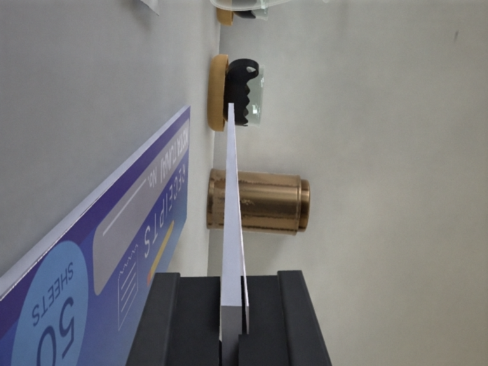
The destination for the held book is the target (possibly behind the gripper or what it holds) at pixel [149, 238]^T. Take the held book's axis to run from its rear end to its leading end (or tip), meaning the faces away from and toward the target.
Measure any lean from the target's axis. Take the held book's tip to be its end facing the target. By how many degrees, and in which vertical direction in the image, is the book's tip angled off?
5° down
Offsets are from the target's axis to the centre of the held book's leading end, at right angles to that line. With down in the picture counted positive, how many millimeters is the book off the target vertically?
-6 mm
